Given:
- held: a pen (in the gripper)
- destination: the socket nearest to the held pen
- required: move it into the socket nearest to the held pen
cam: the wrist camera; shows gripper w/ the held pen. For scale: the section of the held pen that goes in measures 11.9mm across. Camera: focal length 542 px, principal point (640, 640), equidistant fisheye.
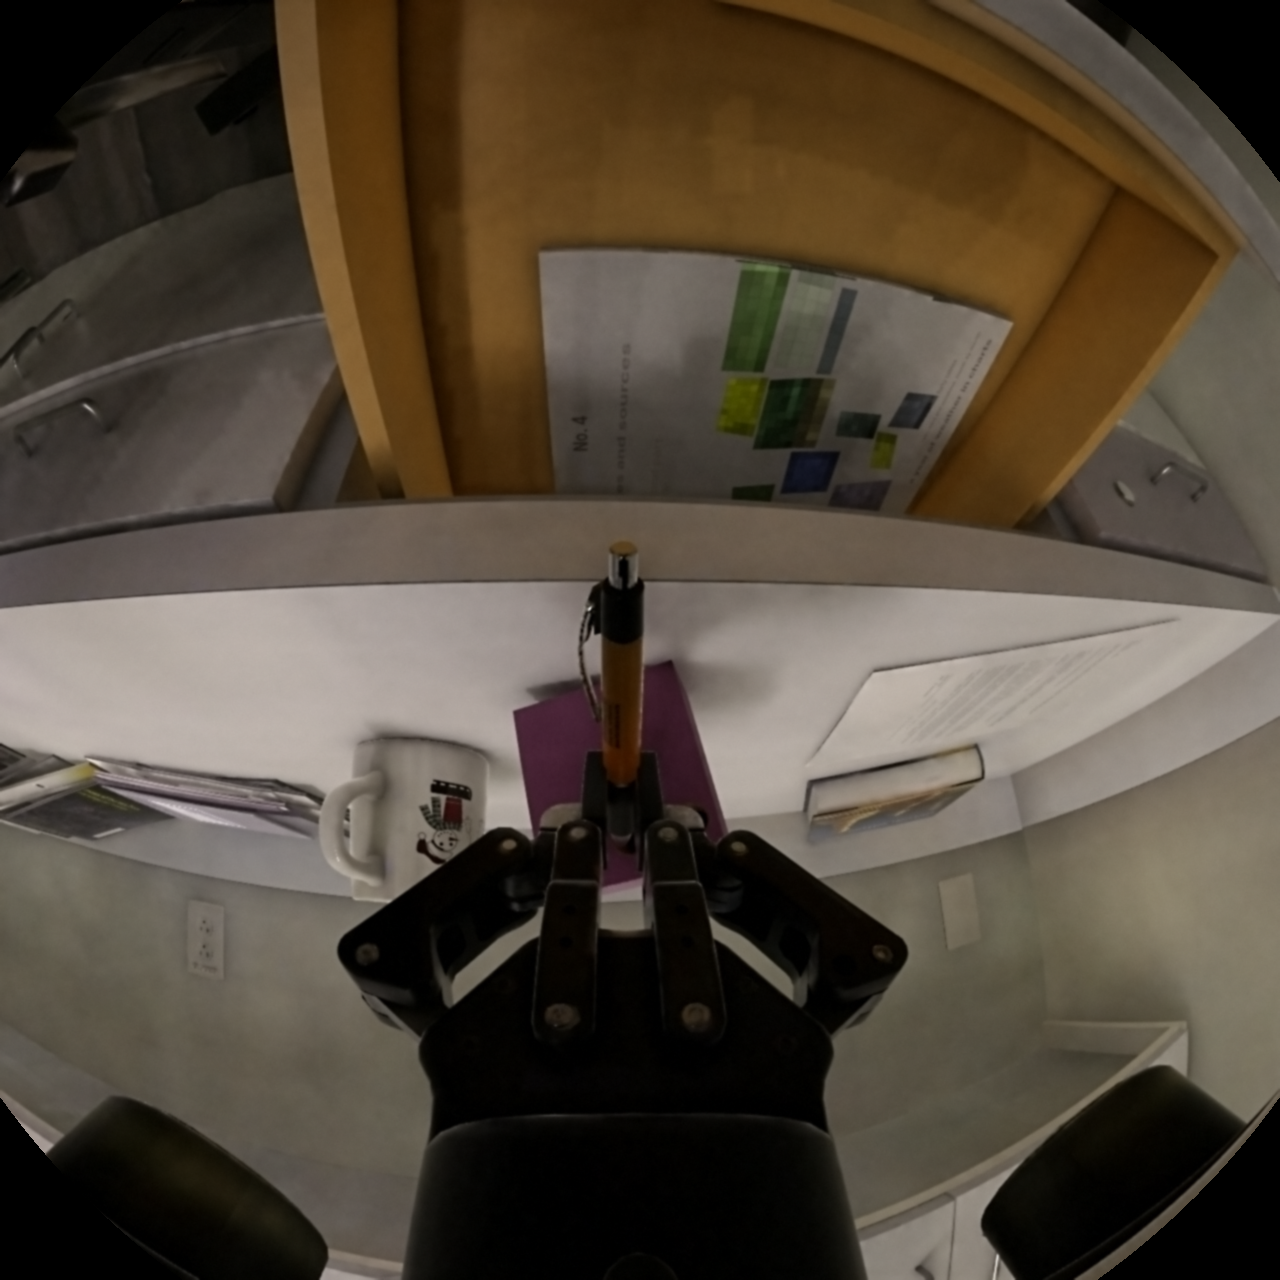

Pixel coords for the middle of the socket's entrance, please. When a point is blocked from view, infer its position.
(629, 837)
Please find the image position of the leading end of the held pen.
(621, 843)
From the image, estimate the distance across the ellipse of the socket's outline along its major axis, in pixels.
34 px
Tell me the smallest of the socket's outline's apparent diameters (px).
32 px
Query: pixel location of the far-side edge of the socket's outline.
(614, 831)
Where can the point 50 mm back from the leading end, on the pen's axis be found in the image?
(621, 776)
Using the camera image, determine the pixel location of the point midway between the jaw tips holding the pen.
(620, 773)
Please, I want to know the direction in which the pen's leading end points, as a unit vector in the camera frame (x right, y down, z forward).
[-0.03, 0.75, 0.66]
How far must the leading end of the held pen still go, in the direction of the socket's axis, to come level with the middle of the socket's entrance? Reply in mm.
4.1 mm
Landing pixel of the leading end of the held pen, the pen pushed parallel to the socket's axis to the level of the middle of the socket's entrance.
(623, 844)
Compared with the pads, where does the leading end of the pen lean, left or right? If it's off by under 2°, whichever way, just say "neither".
neither
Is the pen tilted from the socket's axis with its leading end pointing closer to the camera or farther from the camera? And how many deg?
farther, 6°
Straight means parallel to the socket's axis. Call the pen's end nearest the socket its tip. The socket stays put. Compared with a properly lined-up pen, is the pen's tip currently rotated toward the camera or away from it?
The tip is rotated 6° away from the camera.
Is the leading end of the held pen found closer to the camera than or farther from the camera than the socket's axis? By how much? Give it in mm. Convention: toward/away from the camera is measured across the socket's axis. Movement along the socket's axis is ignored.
farther, 1.2 mm
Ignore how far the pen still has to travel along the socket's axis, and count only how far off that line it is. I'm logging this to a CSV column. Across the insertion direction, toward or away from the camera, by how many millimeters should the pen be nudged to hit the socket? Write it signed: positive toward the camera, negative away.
1.2
